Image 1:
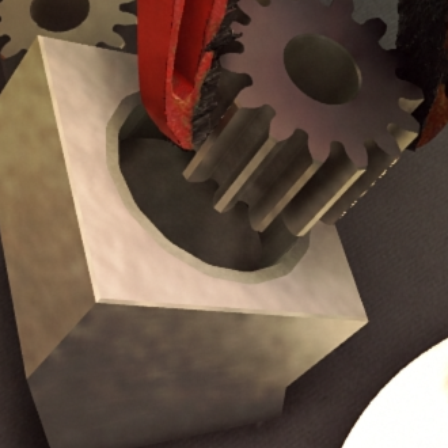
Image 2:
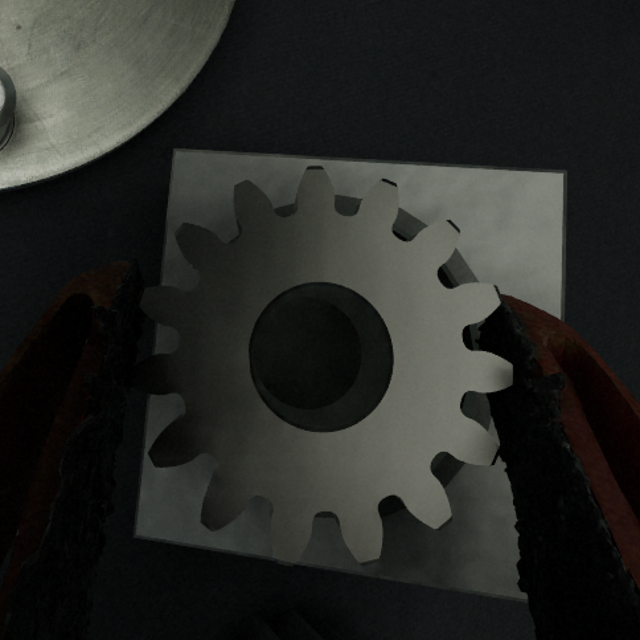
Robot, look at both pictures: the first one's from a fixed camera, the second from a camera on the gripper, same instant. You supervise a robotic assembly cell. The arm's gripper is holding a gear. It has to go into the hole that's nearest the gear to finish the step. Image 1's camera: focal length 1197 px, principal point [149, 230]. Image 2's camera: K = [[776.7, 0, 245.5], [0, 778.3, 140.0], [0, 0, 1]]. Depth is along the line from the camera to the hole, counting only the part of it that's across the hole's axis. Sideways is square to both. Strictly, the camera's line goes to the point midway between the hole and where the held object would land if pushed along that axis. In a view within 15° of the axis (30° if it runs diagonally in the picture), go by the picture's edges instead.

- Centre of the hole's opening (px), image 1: [211, 180]
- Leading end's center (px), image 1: [264, 143]
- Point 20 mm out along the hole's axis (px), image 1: [264, 122]
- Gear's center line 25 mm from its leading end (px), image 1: [322, 69]
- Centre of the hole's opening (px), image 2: [337, 351]
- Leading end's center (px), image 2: [307, 352]
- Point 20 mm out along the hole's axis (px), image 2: [325, 363]
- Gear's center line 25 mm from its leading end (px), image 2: [320, 355]
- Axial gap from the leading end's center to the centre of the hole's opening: 14.8 mm
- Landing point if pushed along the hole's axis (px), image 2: [318, 344]
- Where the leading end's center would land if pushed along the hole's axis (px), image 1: [225, 184]
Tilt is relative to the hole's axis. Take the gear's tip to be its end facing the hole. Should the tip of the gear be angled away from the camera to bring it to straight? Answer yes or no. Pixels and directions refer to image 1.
no
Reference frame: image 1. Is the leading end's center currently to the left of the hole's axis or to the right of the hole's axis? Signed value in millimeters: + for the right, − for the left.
2.7
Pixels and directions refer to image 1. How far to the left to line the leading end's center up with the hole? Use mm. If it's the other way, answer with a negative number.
2.7
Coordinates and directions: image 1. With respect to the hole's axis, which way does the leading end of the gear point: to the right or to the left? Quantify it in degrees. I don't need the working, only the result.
Right, 3.2°
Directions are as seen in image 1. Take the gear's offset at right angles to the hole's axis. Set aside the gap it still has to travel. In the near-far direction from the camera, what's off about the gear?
It's too far from the camera.
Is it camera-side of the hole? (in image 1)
No.
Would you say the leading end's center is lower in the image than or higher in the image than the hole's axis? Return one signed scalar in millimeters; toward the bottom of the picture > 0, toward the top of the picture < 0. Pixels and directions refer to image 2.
-1.0
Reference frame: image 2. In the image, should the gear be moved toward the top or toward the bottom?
Bottom
